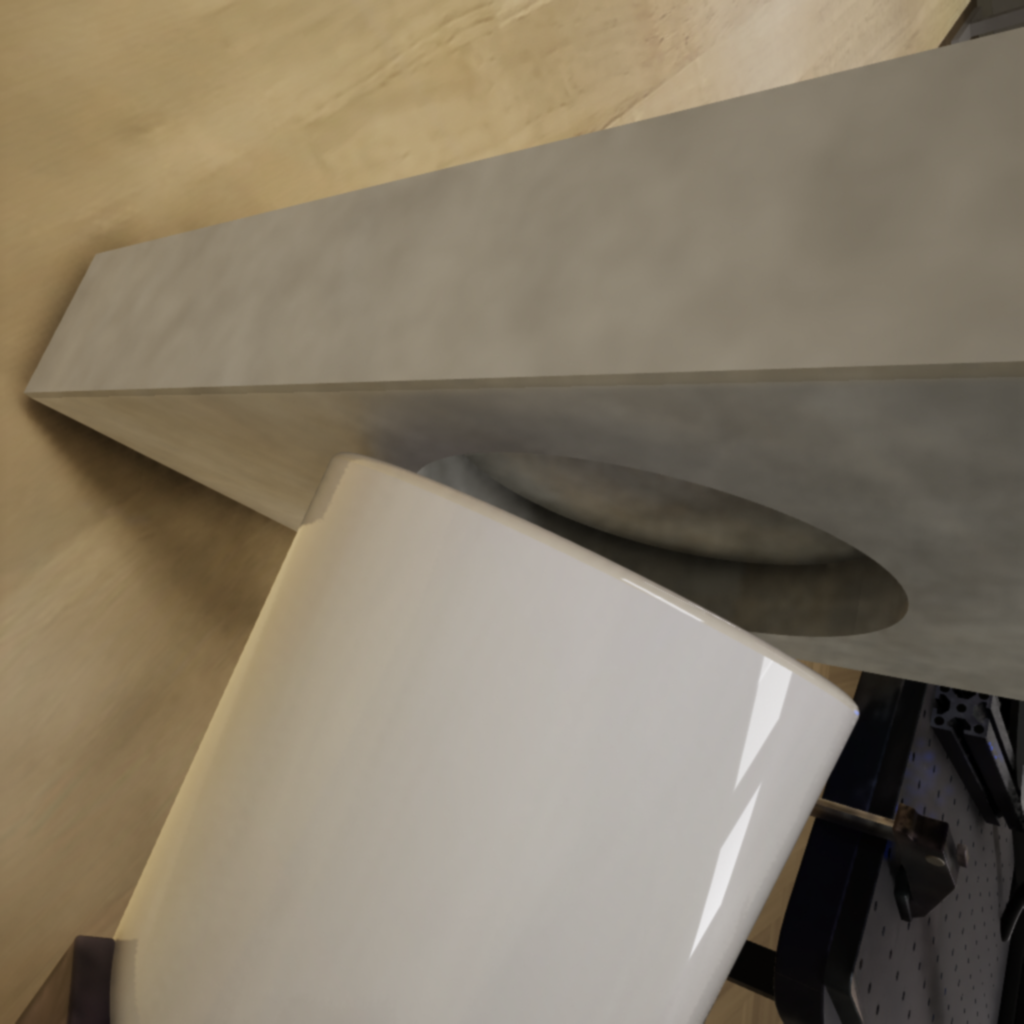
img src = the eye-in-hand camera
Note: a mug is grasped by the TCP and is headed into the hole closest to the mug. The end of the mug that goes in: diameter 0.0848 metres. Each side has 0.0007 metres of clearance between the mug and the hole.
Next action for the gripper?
Swing the mug's rear end 10.4° right and 7.9° to the near side, pivoting on its leading end. Move the mug 8 mm right and 18 mm to the far side. Then guide it straight in.
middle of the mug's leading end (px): [585, 579]
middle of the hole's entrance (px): [642, 560]
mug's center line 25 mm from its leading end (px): [513, 728]
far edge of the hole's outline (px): [624, 605]
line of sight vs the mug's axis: 85.9°
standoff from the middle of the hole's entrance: 10 mm
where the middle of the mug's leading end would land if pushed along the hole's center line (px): [602, 519]
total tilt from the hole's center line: 13.1°
